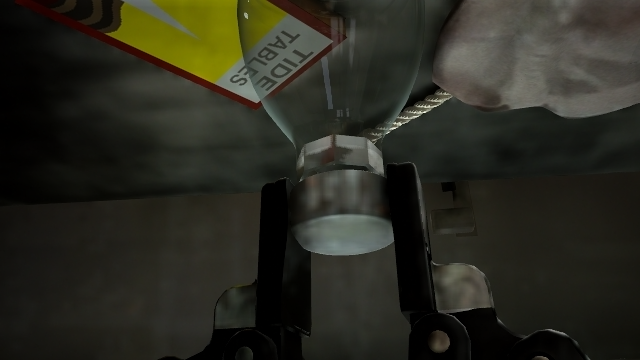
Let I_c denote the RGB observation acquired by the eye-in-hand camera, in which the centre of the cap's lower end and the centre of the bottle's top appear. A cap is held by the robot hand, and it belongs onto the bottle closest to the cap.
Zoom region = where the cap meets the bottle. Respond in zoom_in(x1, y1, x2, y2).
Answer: zoom_in(250, 90, 440, 280)
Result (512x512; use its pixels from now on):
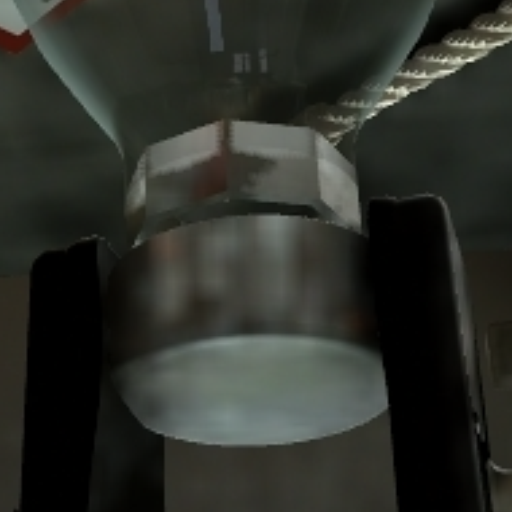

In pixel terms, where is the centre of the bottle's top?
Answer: [243, 248]

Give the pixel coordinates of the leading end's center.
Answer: [251, 287]

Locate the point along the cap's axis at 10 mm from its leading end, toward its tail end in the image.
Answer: [256, 377]

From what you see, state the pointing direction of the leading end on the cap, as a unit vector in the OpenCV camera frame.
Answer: [-0.02, -0.87, 0.49]

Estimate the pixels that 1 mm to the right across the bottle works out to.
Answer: 9.5

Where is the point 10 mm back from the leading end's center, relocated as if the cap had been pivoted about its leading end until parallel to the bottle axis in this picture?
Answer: [256, 379]

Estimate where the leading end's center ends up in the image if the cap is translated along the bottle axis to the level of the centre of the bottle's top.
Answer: [249, 236]

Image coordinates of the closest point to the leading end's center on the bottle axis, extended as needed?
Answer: [245, 299]

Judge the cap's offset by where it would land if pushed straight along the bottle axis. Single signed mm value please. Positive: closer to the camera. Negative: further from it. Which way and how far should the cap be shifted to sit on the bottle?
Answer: -2.8

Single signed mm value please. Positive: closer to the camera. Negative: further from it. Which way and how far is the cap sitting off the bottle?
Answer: 2.8
